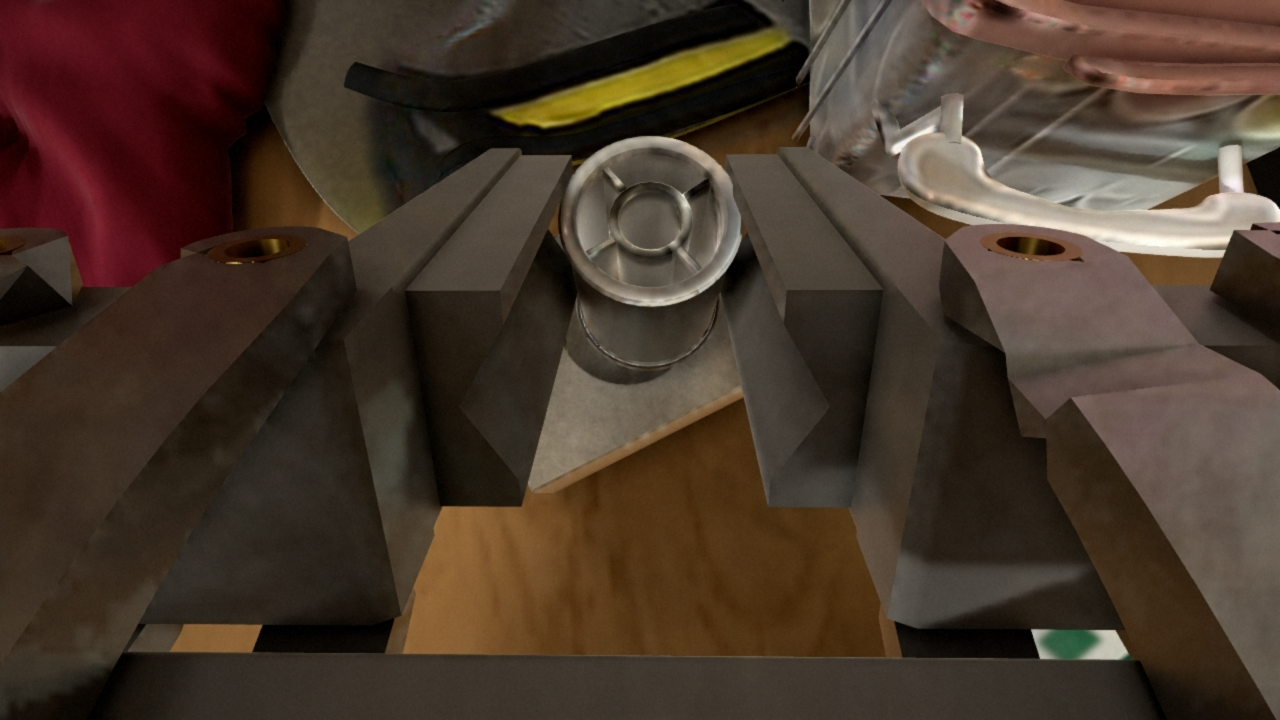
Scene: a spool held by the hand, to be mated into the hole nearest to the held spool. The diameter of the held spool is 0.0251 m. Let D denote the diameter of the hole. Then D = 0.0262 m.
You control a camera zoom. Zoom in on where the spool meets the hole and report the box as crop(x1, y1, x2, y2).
crop(480, 120, 830, 470)
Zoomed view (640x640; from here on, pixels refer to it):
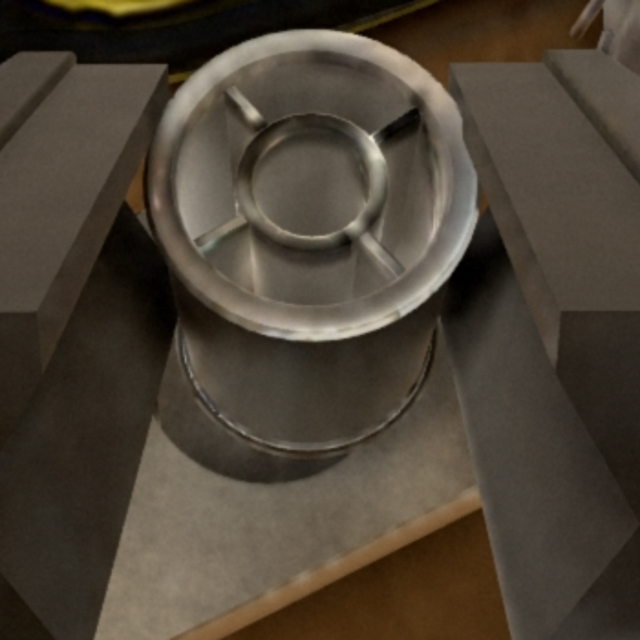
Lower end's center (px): [306, 332]
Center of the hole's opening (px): [267, 357]
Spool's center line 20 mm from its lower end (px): [309, 250]
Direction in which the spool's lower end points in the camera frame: [0.00, 0.26, 0.97]
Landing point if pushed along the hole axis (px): [305, 355]
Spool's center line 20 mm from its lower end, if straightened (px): [310, 268]
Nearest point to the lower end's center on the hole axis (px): [266, 334]

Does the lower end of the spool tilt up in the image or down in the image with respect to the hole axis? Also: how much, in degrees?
4° down

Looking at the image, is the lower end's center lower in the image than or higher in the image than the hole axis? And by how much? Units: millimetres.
0 mm
